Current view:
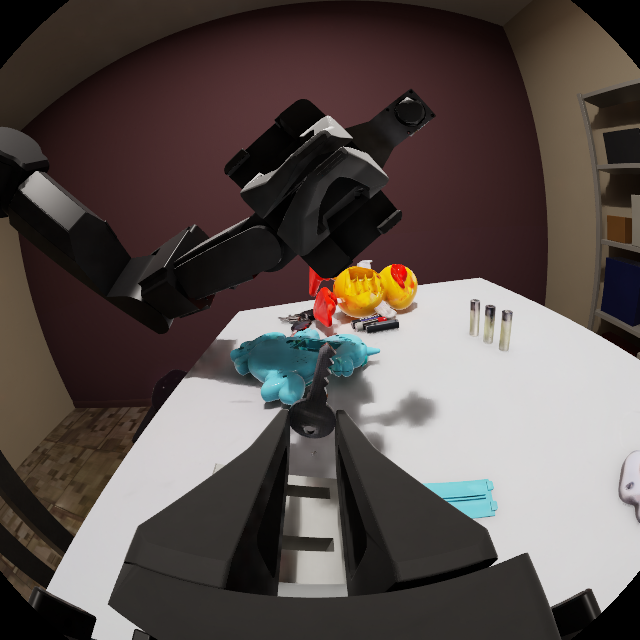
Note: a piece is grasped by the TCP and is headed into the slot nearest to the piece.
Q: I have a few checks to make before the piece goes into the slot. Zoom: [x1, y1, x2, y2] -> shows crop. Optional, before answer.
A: [190, 290, 460, 560]
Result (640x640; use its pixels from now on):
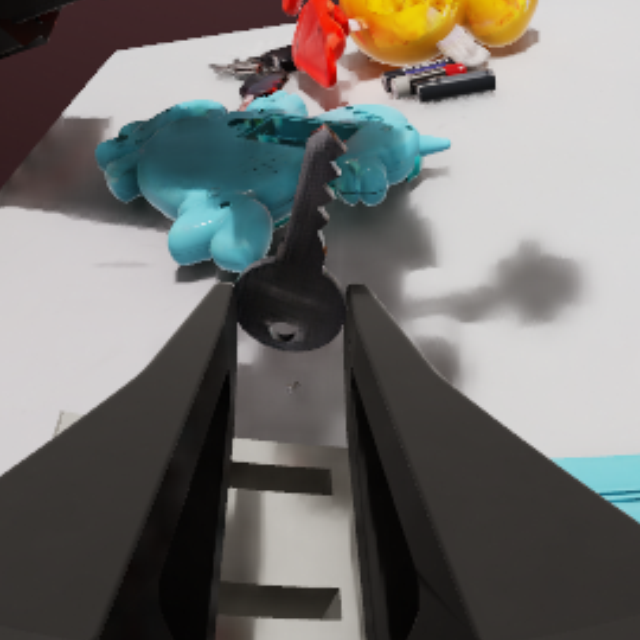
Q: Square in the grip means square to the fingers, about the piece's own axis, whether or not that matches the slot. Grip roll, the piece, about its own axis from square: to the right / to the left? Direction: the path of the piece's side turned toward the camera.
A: left
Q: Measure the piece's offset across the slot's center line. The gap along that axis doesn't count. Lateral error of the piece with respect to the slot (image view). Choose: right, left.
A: Left
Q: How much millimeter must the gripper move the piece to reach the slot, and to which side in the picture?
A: 5.1 mm to the right
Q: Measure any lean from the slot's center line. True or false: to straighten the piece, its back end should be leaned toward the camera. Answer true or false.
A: true
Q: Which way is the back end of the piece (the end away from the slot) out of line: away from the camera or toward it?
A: Away from the camera
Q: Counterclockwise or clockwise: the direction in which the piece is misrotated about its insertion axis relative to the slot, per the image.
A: clockwise
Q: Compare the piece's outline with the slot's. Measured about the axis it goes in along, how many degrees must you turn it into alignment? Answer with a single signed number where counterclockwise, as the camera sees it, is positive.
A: +11 degrees
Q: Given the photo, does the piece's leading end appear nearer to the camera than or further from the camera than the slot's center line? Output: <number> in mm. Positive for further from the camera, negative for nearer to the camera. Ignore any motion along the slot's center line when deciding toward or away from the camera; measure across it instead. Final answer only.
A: 0.6
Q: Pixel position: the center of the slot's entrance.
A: (274, 478)
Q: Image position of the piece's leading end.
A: (279, 346)
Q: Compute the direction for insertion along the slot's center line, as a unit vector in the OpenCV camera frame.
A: [-0.18, 0.92, 0.35]
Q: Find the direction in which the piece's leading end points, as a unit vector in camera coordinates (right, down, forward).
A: [-0.19, 0.94, 0.29]
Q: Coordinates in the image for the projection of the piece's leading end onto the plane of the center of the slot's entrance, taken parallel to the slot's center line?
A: (251, 470)
